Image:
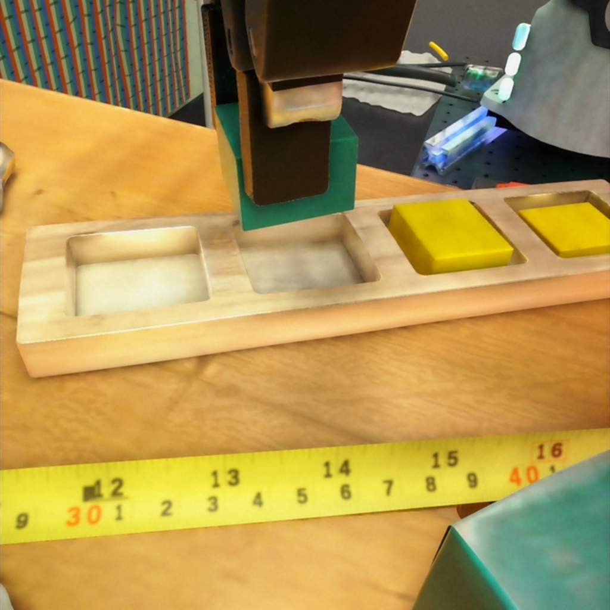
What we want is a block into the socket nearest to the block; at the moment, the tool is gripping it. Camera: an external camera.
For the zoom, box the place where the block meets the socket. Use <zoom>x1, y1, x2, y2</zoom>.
<zoom>140, 80, 440, 380</zoom>
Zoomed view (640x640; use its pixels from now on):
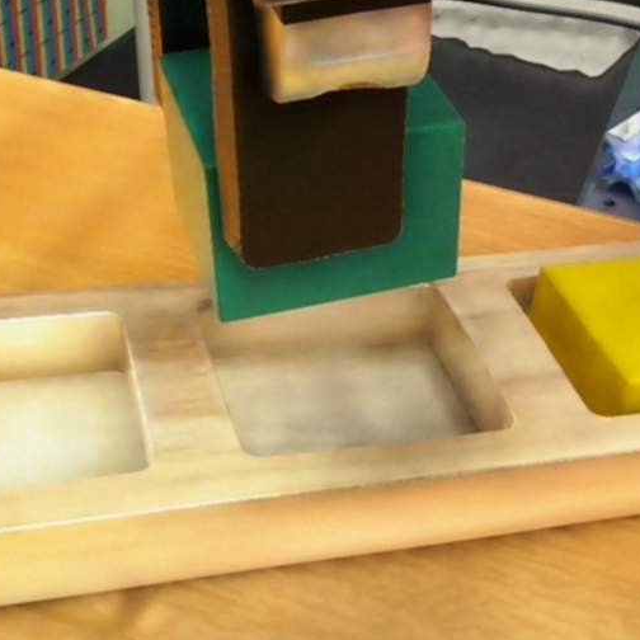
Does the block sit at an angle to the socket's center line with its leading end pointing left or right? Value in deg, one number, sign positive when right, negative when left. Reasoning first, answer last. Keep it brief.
Leading end at (310, 240)
10 mm back along its center line: (307, 179)
If it were straight, that would be at (314, 176)
The difference has a component of 6.6 px left
At about 7.17 px/mm, that's 6.6 / 7.17 = 0.9 mm
Its top leans asin(0.9 / 10) = 5° that way, so its leading end points right
Answer: 5
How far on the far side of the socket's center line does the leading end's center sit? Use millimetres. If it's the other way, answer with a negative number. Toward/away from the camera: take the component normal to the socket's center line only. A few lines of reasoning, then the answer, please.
Leading end at (310, 240), socket at (349, 363)
Gap along the axis ≈ 14.3 mm
Pushed straight in, it lands at (305, 322)
Its miss has a component of 36.7 px to the far side
Scale that way ≈ 3.78 px/mm
Offset = 36.7 / 3.78 = 9.7 mm
Answer: 9.7
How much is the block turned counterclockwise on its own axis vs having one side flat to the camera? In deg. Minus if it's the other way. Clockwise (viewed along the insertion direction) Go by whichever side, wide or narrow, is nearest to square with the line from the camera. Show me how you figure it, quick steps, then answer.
Across its leading end, its midline runs from (195, 261) to (421, 219)
Square to the camera, that would run from (193, 245) to (427, 234)
So it's rolled about 14° counterclockwise
Answer: 14
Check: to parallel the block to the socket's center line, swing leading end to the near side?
Yes
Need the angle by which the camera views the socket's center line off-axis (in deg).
55°
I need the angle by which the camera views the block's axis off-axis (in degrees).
57°
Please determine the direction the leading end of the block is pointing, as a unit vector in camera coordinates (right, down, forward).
[0.02, 0.72, 0.70]
